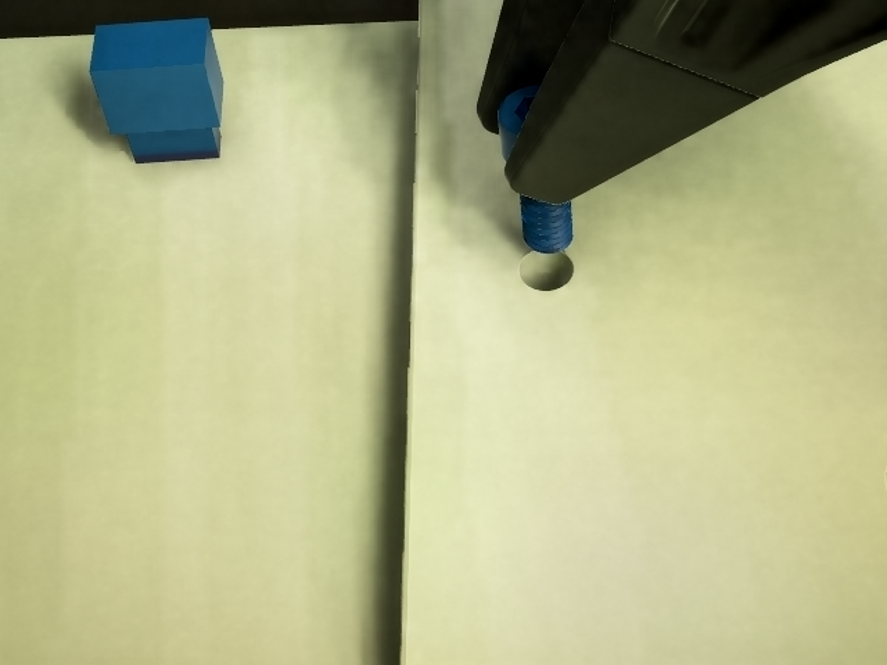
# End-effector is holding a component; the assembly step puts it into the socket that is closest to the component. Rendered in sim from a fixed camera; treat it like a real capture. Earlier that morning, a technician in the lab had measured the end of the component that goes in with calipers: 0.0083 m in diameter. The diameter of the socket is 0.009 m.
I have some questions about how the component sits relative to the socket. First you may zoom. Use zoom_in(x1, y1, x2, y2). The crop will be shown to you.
zoom_in(480, 180, 620, 320)
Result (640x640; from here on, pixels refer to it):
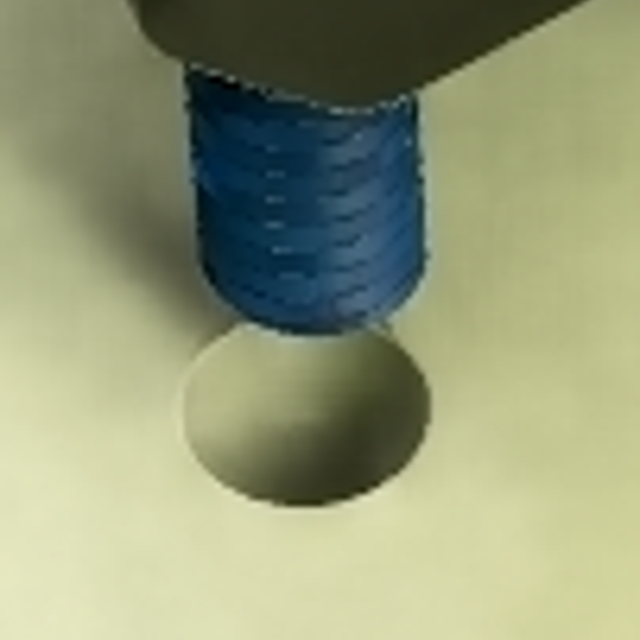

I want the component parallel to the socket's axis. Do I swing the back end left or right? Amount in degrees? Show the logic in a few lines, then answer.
Lower end at (313, 261)
10 mm back along its center line: (300, 66)
If it were straight, that would be at (309, 81)
The difference has a component of 8.7 px left
At about 28.03 px/mm, that's 8.7 / 28.03 = 0.3 mm
Its back end leans asin(0.3 / 10) = 2° that way, so its lower end points right
Answer: 2° right

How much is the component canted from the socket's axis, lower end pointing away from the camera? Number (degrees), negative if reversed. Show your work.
Lower end at (313, 261)
10 mm back along its center line: (300, 66)
If it were straight, that would be at (309, 81)
The difference has a component of 16.5 px farther from the camera
At about 21.1 px/mm, that's 16.5 / 21.1 = 0.8 mm
Its back end leans asin(0.8 / 10) = 5° that way, so its lower end points closer to the camera
Answer: -5

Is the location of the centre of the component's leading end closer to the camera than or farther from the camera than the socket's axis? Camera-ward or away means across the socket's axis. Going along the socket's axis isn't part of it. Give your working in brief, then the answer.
Lower end at (313, 261), socket at (304, 406)
Gap along the axis ≈ 3.5 mm
Pushed straight in, it lands at (315, 321)
Its miss has a component of 85.0 px farther from the camera
Scale that way ≈ 21.01 px/mm
Offset = 85.0 / 21.01 = 4.0 mm
Answer: Farther

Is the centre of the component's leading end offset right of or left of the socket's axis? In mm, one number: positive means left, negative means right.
-0.5

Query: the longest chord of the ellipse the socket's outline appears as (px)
242

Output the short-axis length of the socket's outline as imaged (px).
190

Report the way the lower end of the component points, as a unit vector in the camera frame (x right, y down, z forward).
[0.10, 0.65, 0.75]

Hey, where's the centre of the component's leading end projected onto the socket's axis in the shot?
(302, 346)
